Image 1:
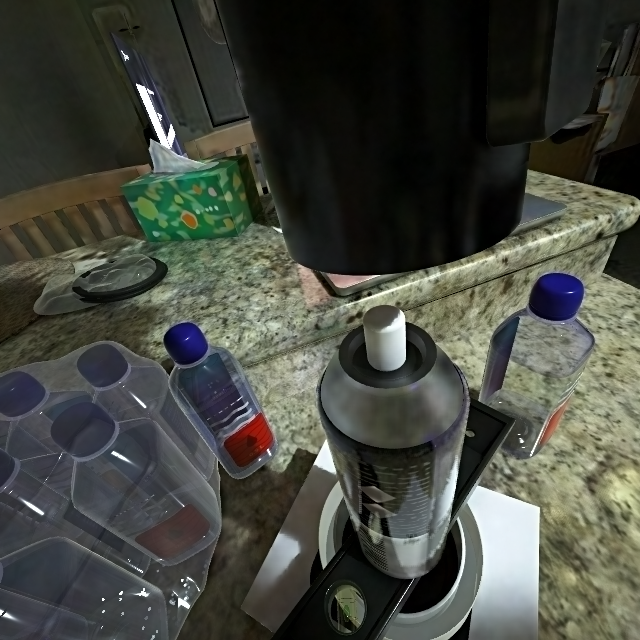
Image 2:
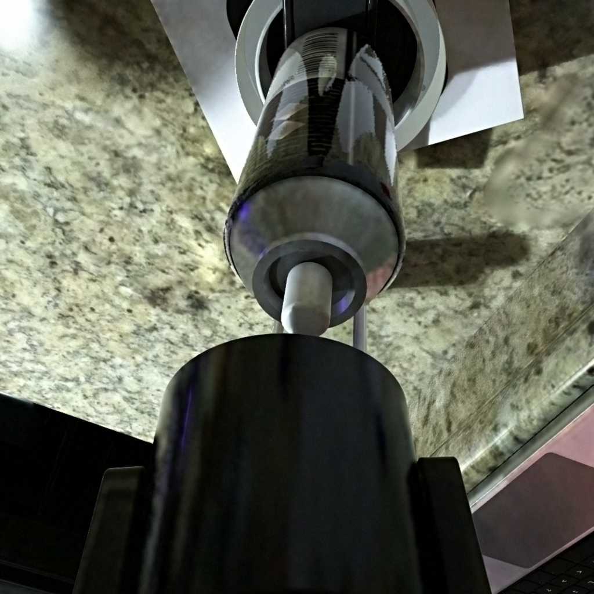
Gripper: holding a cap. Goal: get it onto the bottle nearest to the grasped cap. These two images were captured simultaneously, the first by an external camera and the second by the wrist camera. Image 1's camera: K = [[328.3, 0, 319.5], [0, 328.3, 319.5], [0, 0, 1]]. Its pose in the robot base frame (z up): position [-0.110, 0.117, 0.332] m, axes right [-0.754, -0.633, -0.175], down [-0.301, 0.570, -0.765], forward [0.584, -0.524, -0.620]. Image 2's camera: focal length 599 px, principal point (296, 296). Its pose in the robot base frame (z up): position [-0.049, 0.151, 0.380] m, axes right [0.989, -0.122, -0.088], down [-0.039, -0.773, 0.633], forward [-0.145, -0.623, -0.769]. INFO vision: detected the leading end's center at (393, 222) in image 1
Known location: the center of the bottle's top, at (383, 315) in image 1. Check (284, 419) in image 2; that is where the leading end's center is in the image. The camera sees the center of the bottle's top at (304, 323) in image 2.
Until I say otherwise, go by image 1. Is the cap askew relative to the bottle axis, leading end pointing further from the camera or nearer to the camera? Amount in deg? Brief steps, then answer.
If it were straight, the cap would be seen about 66° from end-on
It's seen about 71° from end-on
Its rear end leans 71 - 66 = 5° further from the camera, so its leading end points nearer to the camera
Final answer: nearer, 5°
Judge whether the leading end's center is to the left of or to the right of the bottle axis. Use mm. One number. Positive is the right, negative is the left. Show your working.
Leading end at (393, 222), bottle at (383, 315)
Gap along the axis ≈ 26.9 mm
Pushed straight on, it lands at (397, 312)
Its miss has a component of 13.6 px to the right
Scale that way ≈ 3.58 px/mm
Offset = 13.6 / 3.58 = 3.8 mm
Final answer: 3.8
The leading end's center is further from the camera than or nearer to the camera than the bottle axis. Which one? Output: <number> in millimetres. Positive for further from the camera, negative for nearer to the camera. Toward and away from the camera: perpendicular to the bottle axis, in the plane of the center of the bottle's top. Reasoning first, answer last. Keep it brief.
Image 1: leading end at (393, 222), bottle at (383, 315)
Image 2: leading end at (284, 419), bottle at (304, 323)
Let g be the gap along the axis, d the offset away from image 1's camera, and s the offset to the right in image 1
s ≈ 3.8 mm
In image 1 it looks 21.6 mm out along the axis: 0.78 g + 0.63 d - 0.02 s = 21.6
In image 2 it looks -1.9 mm across the axis (right is positive): 0.69 d - 0.72 s = -1.9
Solving: g = 26.8 mm, d = 1.2 mm
Final answer: 1.2
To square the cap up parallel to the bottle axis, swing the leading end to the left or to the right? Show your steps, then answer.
Leading end at (393, 222)
30 mm back along its center line: (378, 65)
If it were straight, that would be at (387, 63)
The difference has a component of 9.1 px to the left
At about 5.72 px/mm, that's 9.1 / 5.72 = 1.6 mm
Its rear end leans asin(1.6 / 30) = 3° that way, so its leading end points to the right
Final answer: left
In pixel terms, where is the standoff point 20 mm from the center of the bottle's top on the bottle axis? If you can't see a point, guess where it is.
(379, 253)
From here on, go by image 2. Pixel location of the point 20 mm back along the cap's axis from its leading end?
(283, 506)
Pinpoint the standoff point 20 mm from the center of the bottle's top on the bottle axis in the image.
(297, 385)
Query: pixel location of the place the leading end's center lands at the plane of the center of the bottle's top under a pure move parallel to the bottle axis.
(295, 333)
